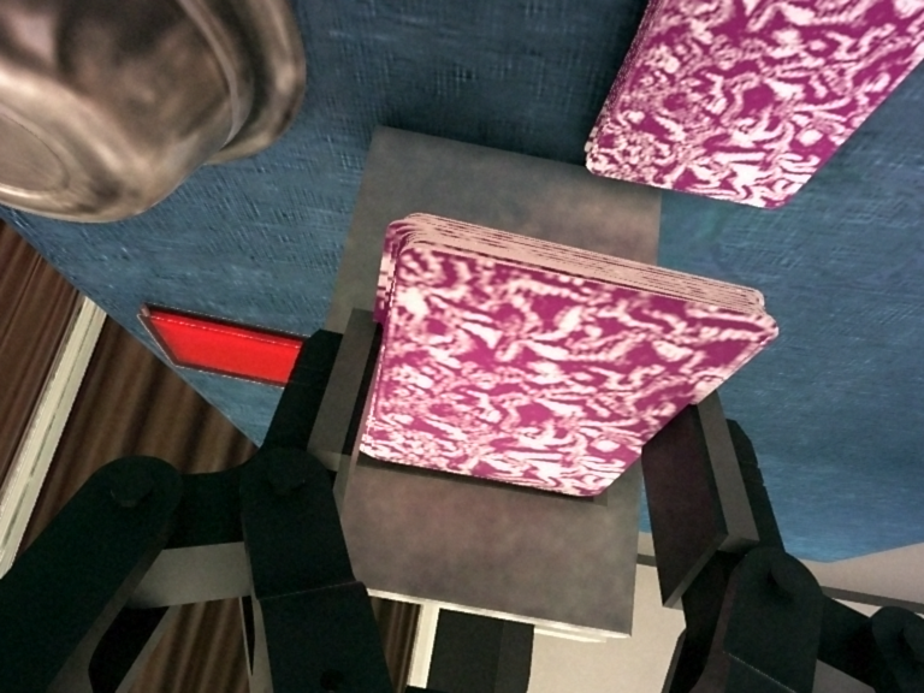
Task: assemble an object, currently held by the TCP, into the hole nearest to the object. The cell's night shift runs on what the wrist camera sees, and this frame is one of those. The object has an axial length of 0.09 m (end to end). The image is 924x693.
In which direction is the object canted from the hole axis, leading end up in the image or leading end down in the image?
Down
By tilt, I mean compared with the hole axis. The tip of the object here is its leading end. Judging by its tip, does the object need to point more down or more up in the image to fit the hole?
up
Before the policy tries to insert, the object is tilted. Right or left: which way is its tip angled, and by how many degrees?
Left, 4 degrees
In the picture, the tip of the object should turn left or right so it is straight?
right
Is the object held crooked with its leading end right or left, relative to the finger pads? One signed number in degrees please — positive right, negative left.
-1
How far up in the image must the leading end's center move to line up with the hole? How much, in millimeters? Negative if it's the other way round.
1
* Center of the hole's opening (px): (471, 465)
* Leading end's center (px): (473, 466)
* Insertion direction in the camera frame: [-0.11, 0.35, 0.93]
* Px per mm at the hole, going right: 3.9
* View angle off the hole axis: 14°
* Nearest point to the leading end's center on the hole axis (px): (472, 464)
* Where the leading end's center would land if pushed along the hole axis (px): (472, 467)
